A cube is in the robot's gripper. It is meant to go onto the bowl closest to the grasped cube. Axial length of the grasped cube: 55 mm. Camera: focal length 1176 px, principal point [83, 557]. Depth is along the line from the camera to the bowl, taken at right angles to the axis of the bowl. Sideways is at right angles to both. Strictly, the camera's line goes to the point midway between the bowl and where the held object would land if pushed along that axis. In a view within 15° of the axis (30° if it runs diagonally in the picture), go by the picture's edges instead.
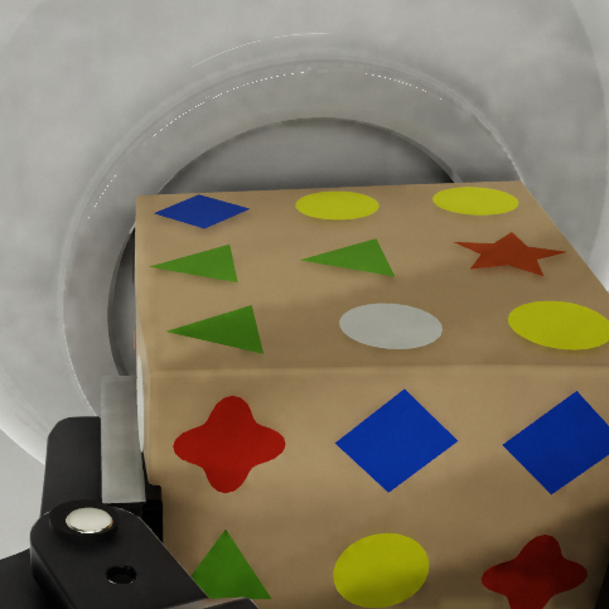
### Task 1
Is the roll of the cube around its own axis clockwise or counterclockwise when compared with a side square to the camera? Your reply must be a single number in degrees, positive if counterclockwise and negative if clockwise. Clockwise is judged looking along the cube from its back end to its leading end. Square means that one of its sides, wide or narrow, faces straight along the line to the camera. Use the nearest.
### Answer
-19.5
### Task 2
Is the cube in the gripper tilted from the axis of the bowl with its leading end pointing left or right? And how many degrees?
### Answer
0.5° right
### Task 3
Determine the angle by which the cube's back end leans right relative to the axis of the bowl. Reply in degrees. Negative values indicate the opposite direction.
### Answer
-0.5
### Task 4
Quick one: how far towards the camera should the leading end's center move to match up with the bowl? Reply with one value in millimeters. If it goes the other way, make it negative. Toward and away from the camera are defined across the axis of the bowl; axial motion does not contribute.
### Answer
4
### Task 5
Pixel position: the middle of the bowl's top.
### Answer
[299, 313]
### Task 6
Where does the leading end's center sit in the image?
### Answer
[311, 357]
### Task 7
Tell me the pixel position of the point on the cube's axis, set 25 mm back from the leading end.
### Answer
[338, 441]
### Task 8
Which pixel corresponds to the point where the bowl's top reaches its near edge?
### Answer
[222, 87]
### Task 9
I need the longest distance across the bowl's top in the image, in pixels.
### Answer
487
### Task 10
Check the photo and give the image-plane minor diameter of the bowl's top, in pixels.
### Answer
424
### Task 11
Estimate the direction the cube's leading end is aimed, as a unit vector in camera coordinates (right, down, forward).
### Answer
[0.01, -0.60, 0.80]
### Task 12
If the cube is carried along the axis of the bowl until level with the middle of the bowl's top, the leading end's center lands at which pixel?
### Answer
[304, 336]
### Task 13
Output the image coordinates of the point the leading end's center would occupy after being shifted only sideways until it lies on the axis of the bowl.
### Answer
[306, 334]
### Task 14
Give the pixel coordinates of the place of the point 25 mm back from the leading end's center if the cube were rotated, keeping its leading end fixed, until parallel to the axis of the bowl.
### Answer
[340, 441]
